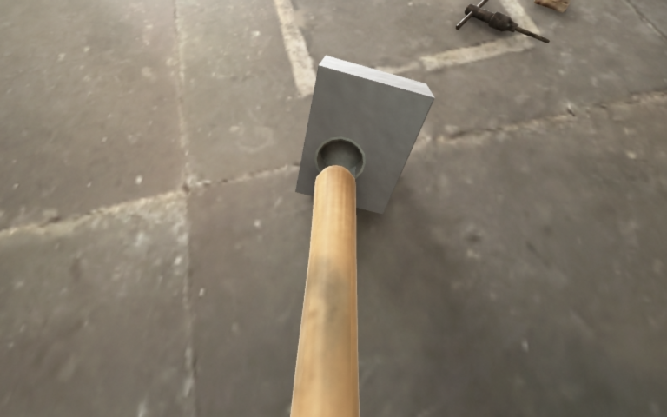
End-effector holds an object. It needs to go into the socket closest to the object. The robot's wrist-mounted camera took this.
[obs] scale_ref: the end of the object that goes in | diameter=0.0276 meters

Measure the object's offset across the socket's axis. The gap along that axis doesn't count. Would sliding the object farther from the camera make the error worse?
Yes
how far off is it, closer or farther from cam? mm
farther, 11.2 mm
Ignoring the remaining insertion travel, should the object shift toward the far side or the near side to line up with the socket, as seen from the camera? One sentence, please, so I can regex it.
It should shift toward the near side.
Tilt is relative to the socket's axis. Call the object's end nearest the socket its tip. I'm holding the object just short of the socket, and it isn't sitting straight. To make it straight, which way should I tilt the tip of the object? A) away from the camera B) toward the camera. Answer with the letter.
A
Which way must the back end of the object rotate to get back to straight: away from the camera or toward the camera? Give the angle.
Toward the camera, 10°
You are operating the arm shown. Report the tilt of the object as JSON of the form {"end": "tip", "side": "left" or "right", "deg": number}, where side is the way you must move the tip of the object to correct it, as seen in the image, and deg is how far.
{"end": "tip", "side": "right", "deg": 8}
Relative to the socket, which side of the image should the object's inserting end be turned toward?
Right
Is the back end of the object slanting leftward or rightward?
It slants rightward.
